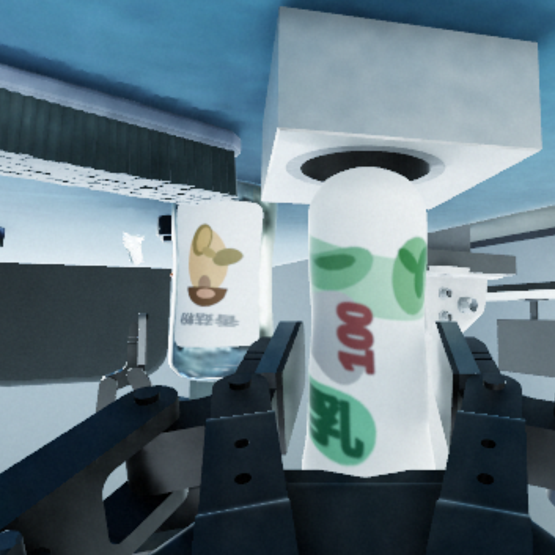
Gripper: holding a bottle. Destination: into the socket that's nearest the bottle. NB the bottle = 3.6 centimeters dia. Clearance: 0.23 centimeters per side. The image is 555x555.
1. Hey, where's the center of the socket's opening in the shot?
(365, 170)

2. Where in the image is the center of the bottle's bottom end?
(367, 178)

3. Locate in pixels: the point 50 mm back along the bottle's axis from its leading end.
(368, 339)

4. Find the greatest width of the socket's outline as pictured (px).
130 px

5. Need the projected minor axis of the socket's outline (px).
36 px

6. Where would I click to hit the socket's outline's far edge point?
(365, 186)

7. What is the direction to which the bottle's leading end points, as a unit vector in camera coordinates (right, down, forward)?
[-0.01, -0.97, 0.25]

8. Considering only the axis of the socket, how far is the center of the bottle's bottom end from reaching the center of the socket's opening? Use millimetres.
2.4 mm

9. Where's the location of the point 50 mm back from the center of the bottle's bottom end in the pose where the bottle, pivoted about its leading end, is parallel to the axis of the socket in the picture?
(368, 339)

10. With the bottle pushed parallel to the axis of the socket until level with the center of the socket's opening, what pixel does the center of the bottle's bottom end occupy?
(367, 170)

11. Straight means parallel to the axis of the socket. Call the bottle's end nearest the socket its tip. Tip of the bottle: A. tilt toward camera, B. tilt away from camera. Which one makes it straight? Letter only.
A

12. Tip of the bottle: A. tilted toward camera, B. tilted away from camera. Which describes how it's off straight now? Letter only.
B

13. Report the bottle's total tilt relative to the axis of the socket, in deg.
8.3°
